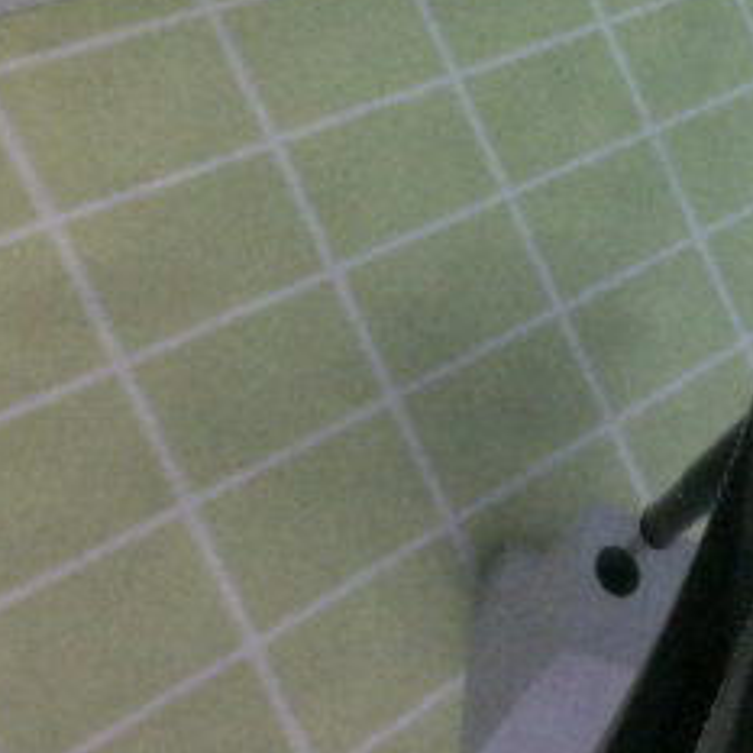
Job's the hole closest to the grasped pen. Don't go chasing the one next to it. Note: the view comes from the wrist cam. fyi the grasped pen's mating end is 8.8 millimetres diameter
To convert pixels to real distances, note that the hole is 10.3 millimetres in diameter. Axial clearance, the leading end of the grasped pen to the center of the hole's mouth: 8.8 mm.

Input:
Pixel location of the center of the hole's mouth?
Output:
(617, 570)
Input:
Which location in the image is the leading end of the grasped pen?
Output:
(632, 548)
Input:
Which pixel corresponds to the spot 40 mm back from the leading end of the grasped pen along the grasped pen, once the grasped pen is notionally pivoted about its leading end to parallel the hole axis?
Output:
(740, 411)
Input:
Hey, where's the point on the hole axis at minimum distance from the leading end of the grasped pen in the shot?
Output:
(640, 542)
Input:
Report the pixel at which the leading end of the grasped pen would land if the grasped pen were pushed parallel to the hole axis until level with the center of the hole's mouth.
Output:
(610, 577)
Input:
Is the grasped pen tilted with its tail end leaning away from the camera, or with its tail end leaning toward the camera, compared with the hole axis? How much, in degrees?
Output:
Toward, 24 degrees
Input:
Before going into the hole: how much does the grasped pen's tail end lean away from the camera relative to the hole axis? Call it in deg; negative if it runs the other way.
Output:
-24
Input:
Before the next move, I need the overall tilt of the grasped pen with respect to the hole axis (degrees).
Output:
24 degrees
